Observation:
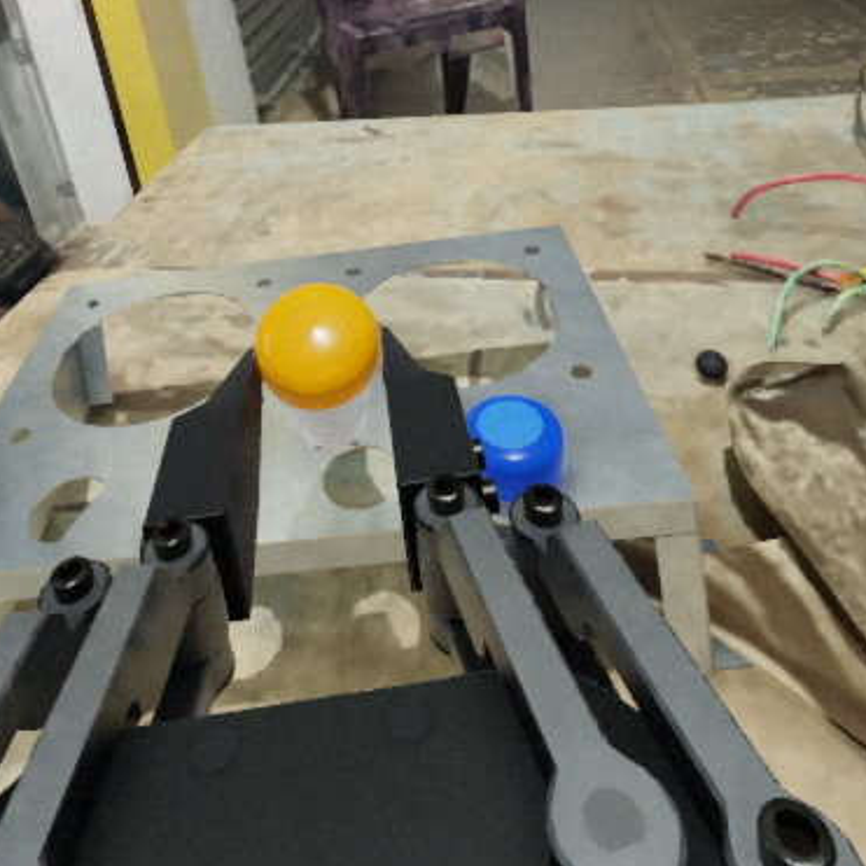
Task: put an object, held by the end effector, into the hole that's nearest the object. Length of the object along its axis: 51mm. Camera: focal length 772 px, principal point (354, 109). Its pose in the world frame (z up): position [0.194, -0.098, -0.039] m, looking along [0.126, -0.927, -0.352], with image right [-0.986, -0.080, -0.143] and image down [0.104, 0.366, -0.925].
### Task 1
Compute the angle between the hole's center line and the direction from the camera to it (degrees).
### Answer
44°

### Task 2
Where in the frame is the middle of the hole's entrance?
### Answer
(361, 476)

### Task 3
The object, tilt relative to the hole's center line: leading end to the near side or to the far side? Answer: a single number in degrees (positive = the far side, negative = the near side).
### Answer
24

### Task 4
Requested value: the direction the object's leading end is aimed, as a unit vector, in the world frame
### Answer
[0.09, -0.40, -0.91]

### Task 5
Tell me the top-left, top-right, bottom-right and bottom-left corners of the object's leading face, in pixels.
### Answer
(308, 409), (360, 403), (364, 446), (310, 452)

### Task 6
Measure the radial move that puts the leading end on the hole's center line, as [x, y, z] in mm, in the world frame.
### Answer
[-4.1, -1.3, 0.0]

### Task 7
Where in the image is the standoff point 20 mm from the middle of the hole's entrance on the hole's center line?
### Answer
(351, 418)

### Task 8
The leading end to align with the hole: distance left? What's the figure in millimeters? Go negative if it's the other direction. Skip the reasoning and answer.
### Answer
-4.3

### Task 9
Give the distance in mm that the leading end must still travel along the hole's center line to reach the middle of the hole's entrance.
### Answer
18.3 mm

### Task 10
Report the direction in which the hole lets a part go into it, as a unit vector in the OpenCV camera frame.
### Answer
[0.14, 0.92, 0.35]

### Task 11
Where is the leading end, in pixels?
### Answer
(336, 427)

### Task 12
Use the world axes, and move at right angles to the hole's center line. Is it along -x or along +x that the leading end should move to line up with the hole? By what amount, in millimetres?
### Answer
-x, 4.1 mm

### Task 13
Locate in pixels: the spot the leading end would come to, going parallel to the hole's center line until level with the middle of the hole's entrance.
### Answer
(346, 480)

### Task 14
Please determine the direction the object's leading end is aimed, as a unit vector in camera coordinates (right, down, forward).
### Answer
[0.08, 0.71, 0.70]
